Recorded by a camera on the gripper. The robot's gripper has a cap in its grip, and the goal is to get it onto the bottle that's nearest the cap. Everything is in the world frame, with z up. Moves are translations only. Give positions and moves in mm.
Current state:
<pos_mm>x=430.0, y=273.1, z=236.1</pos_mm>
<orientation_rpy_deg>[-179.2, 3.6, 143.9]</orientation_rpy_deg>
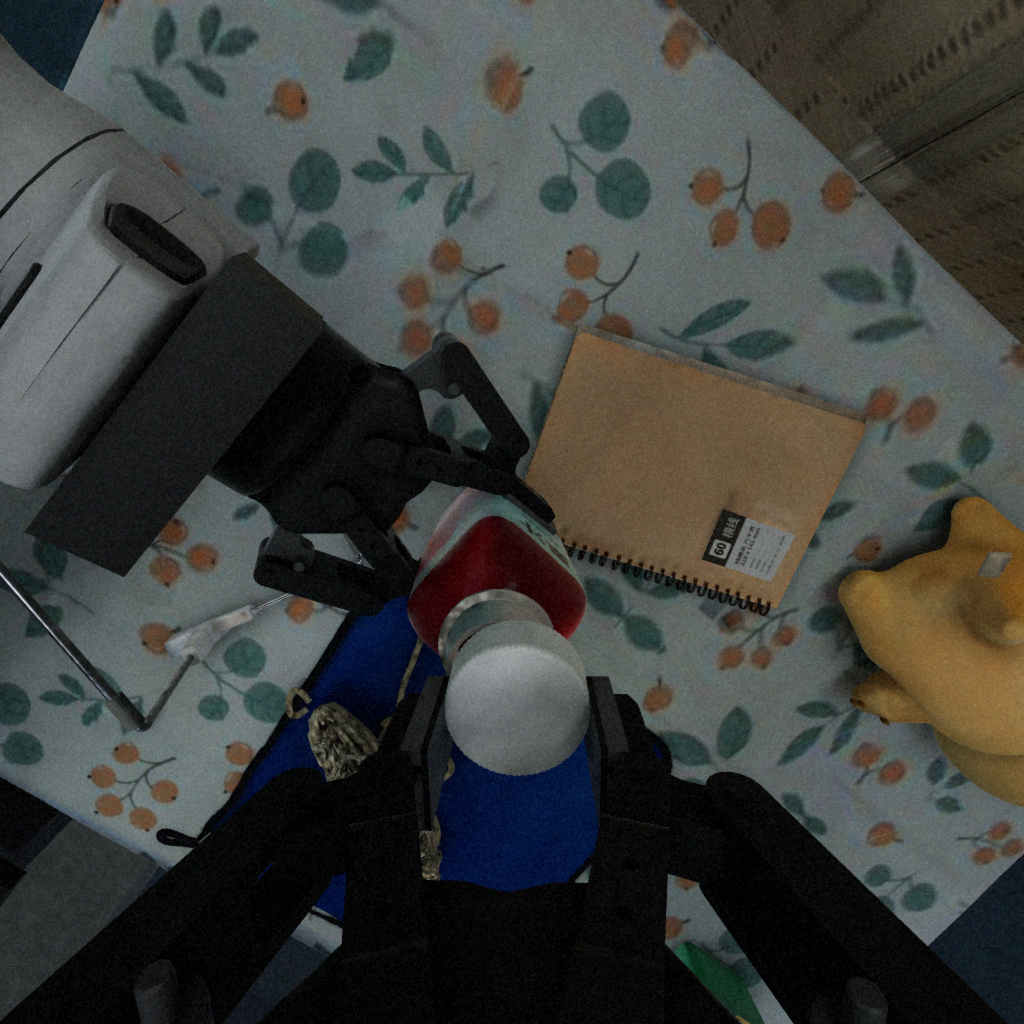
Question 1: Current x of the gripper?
430.0

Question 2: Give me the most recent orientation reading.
[-179.2, 3.6, 143.9]

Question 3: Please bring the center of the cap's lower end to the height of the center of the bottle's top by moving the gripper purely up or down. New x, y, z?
x=430.0, y=273.1, z=228.4
